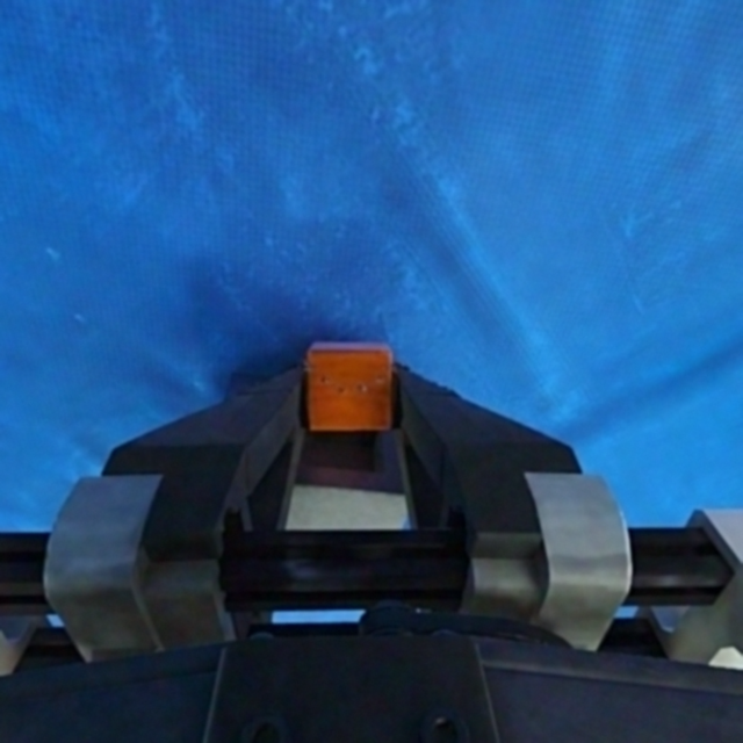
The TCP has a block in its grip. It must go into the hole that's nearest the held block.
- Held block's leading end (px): [349, 420]
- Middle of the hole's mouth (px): [344, 440]
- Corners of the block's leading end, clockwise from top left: [314, 411], [385, 411], [390, 430], [307, 430]
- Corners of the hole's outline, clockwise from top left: [307, 411], [380, 420], [385, 473], [302, 465]
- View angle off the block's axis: 76°
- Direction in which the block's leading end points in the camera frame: [-0.01, 0.99, 0.15]
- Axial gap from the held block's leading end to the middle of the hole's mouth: 9 mm
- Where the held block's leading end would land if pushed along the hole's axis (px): [345, 441]
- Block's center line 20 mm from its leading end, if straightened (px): [359, 371]
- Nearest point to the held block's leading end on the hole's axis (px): [348, 420]
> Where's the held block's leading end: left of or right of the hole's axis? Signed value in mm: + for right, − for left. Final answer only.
0
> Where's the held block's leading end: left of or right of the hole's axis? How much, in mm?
0 mm
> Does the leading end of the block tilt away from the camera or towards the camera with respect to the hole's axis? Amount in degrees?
Towards, 25°
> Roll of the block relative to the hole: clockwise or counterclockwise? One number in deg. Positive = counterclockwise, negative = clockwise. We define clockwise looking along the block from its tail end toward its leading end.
-3
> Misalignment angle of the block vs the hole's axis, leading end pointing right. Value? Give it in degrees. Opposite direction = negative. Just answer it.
+11
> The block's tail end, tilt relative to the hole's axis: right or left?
Left
